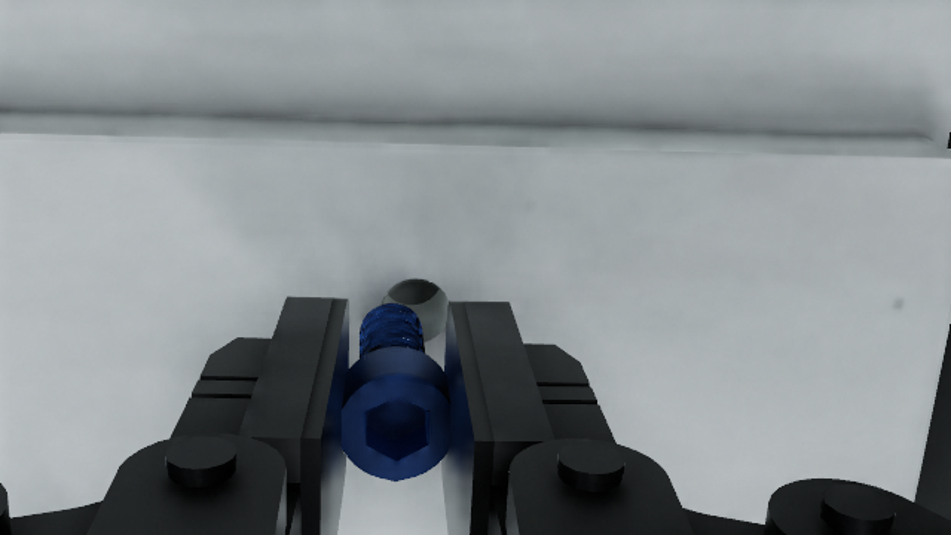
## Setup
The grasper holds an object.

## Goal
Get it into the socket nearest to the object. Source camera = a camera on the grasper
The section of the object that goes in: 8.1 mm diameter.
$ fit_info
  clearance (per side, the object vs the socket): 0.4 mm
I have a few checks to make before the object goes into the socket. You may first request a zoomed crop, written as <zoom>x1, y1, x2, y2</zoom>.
<zoom>300, 210, 560, 470</zoom>
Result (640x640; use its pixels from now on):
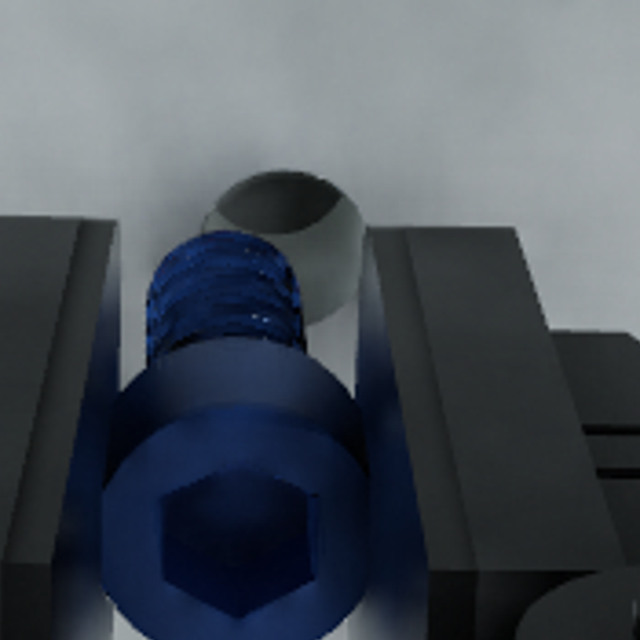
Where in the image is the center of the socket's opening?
(284, 251)
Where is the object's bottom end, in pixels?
(223, 298)
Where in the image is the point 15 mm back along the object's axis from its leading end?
(230, 414)
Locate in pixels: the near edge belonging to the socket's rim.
(278, 172)
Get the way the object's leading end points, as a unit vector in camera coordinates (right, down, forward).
[-0.10, -0.32, 0.94]
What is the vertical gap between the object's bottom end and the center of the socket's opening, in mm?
2.3
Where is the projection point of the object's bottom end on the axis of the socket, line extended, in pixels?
(285, 266)
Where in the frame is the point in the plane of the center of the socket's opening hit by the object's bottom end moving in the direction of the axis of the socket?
(222, 282)
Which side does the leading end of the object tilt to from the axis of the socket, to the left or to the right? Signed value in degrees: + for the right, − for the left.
0
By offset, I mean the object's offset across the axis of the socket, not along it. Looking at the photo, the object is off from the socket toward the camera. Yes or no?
No
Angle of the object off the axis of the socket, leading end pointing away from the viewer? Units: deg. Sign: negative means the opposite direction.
0
